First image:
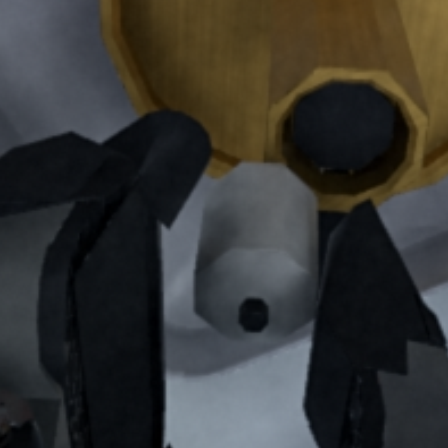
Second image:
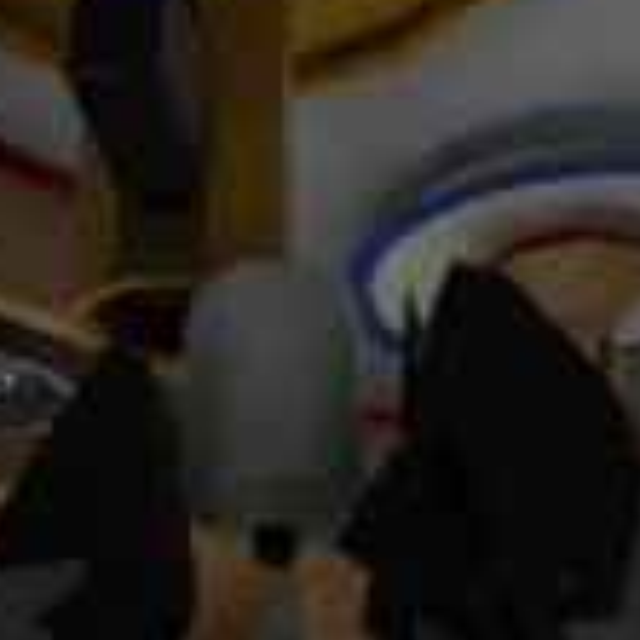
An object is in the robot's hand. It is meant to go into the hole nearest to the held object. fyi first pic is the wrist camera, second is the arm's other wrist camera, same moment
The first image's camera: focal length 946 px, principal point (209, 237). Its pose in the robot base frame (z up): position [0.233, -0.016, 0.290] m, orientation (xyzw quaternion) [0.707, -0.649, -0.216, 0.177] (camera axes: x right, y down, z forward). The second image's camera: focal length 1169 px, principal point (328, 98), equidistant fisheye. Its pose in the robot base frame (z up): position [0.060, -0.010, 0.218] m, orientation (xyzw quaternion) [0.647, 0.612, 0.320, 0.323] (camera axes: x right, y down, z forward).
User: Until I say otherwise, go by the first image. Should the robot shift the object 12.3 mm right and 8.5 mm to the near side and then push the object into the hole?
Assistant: Not yet. Swing the object's back end 5° to the near side, pivoting on its leading end. Then make that move, and slide it straight in.
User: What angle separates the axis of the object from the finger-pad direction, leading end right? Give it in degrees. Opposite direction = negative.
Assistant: -1
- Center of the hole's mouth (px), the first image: (345, 143)
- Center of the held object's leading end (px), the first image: (261, 201)
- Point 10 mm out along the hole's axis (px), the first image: (348, 176)
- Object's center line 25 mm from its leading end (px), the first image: (253, 313)
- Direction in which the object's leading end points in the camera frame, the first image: [0.08, -0.60, 0.79]
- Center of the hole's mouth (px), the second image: (180, 328)
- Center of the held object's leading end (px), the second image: (276, 297)
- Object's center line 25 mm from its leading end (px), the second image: (274, 541)
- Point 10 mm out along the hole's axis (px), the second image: (176, 416)
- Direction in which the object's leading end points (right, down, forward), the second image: [-0.02, -0.76, 0.65]
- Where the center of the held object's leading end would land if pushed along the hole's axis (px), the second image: (276, 282)
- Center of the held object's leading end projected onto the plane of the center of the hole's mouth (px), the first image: (261, 196)
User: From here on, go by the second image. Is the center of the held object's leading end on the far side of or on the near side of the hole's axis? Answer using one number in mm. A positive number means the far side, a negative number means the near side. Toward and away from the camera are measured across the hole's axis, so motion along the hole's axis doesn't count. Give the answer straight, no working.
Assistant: -11.4
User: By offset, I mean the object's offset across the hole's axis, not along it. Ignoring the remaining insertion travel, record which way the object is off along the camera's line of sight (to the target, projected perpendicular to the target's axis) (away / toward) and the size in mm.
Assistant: Toward, 11.4 mm
